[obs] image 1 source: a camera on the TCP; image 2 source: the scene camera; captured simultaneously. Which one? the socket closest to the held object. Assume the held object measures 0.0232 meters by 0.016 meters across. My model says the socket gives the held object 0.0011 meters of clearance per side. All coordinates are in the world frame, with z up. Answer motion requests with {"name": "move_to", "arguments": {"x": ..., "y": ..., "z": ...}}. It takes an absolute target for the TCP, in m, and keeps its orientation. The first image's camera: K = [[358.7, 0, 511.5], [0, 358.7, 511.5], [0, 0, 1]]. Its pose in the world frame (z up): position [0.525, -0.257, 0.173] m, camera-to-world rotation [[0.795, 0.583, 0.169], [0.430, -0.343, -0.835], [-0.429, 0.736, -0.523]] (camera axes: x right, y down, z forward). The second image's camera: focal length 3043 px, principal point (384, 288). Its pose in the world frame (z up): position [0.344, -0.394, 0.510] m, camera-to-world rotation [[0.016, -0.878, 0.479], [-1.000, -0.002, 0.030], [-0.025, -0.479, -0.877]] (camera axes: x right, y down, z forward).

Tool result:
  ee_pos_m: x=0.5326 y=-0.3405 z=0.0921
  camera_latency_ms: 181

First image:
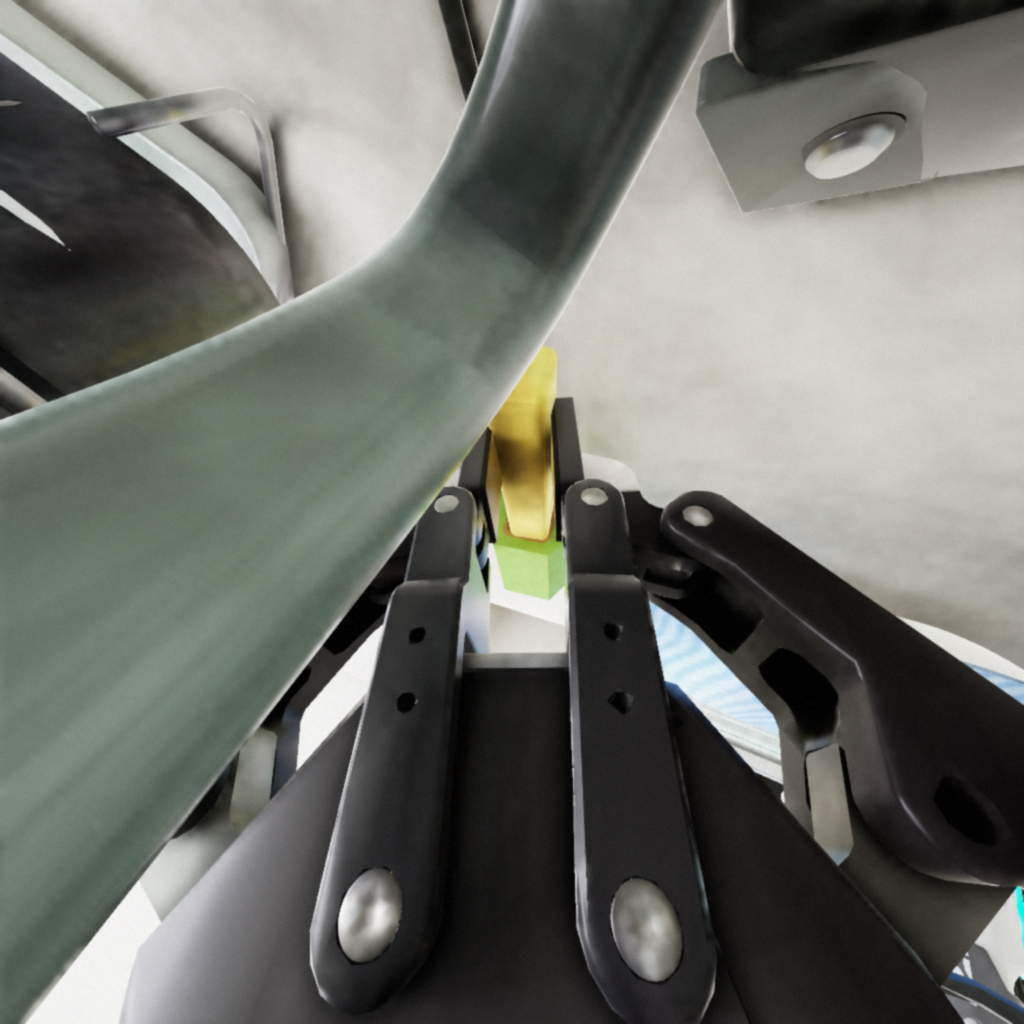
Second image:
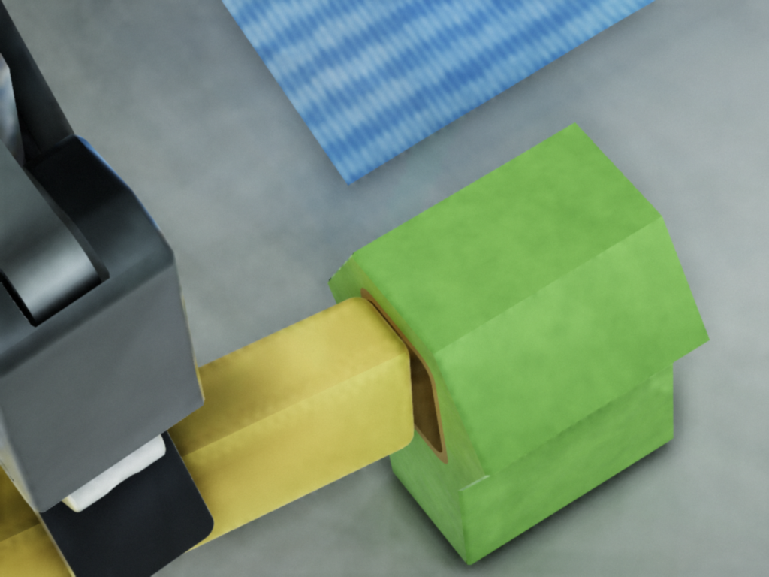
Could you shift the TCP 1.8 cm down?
{"name": "move_to", "arguments": {"x": 0.5326, "y": -0.3405, "z": 0.0741}}
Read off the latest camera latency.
181 ms
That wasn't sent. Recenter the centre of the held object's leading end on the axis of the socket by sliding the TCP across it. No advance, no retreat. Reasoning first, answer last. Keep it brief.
Now at x=0.5326 y=-0.3405 z=0.0921
Move by x=-0.0012 y=-0.0008 z=-0.0028
x: 0.5326 - 0.0012 = 0.5314
y: -0.3405 - 0.0008 = -0.3413
z: 0.0921 - 0.0028 = 0.0893
=> {"name": "move_to", "arguments": {"x": 0.5314, "y": -0.3413, "z": 0.0893}}
